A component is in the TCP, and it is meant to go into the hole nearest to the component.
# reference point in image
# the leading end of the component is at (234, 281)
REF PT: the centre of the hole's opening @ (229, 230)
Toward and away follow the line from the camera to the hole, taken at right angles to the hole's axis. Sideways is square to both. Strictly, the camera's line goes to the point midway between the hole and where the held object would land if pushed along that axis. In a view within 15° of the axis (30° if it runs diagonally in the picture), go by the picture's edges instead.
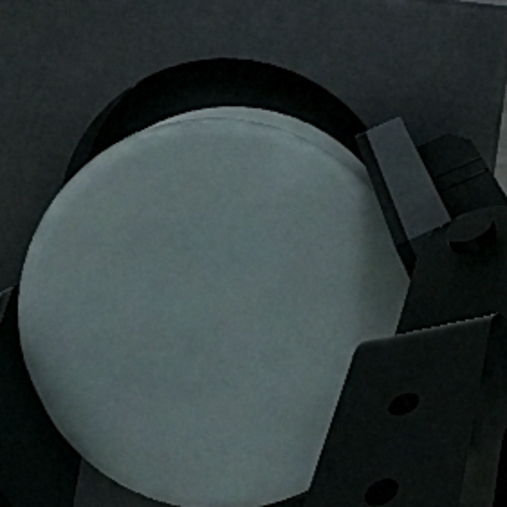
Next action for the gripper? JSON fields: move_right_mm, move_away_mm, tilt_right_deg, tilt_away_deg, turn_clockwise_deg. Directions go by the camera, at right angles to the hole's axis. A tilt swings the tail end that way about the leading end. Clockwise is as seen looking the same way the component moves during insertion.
{"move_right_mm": -4.1, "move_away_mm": -3.8, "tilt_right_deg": 0, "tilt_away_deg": 6, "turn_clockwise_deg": 0}
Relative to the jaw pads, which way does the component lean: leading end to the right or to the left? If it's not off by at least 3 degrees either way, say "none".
none
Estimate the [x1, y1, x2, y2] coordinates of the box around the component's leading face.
[59, 106, 409, 450]
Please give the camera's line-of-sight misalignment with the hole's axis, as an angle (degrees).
17 degrees
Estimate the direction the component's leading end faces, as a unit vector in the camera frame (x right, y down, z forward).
[0.01, -0.10, 1.00]
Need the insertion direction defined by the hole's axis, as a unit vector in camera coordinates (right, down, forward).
[0.05, -0.19, 0.98]
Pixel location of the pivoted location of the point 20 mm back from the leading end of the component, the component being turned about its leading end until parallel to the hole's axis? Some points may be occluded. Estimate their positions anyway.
(212, 328)
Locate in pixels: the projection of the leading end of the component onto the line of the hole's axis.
(220, 247)
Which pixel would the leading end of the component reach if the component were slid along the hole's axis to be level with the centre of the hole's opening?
(242, 263)
